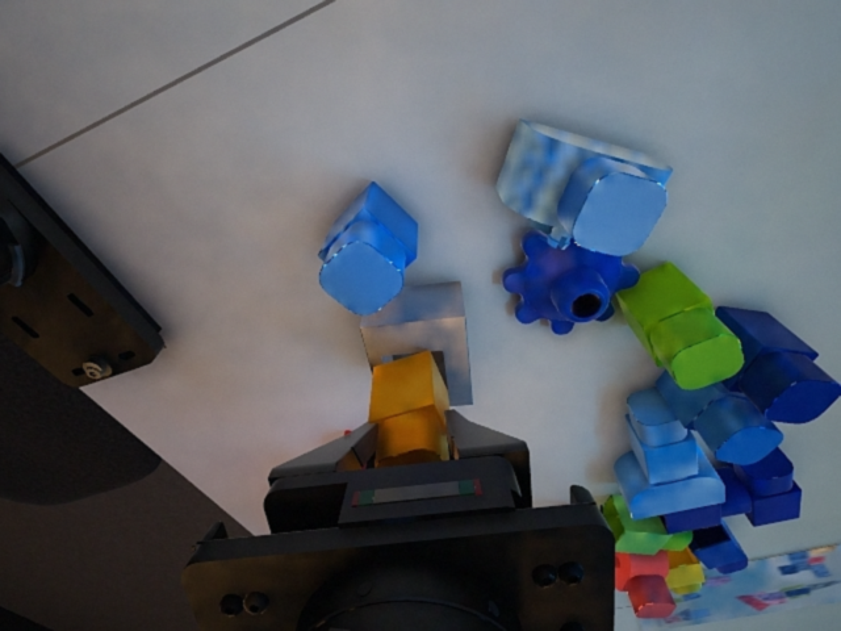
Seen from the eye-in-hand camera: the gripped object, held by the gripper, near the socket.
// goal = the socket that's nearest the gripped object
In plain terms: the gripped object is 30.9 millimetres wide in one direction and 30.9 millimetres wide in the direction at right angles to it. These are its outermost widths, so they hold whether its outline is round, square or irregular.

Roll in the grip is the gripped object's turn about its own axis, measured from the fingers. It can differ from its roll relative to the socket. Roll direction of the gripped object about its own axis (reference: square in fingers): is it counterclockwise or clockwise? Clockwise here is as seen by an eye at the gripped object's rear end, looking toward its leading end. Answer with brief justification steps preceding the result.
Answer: Across its leading end, its midline runs from (384, 387) to (439, 371)
Square in the fingers, that would run from (382, 383) to (440, 376)
So it's rolled about 13° counterclockwise
Answer: Counterclockwise
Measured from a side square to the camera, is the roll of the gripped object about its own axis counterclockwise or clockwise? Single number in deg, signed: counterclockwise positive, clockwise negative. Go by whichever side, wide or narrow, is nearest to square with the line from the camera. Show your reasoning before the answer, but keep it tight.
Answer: Across its leading end, its midline runs from (384, 387) to (439, 371)
Square to the camera, that would run from (382, 380) to (440, 379)
So it's rolled about 19° counterclockwise
Answer: 19
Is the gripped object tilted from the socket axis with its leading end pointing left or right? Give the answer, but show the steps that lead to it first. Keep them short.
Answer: Leading end at (411, 379)
50 mm back along its center line: (413, 459)
If it were straight, that would be at (408, 461)
The difference has a component of 4.7 px right
At about 2.36 px/mm, that's 4.7 / 2.36 = 2.0 mm
Its rear end leans asin(2.0 / 50) = 2° that way, so its leading end points left
Answer: Left
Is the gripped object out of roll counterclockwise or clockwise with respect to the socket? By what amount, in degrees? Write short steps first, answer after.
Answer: Across its leading end, its midline runs from (384, 387) to (439, 371)
Matched to the socket, that would run from (382, 383) to (440, 376)
So it's rolled about 12° counterclockwise
Answer: Counterclockwise, 12°
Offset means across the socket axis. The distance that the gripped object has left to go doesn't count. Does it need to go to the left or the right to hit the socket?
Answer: right
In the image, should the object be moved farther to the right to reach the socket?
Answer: Yes
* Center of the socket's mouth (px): (416, 376)
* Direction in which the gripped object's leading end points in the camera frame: [-0.03, -0.54, 0.84]
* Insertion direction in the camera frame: [0.01, -0.56, 0.83]
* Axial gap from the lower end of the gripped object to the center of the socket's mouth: 2.4 mm
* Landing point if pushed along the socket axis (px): (411, 376)
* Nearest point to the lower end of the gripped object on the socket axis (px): (416, 379)
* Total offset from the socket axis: 2.4 mm
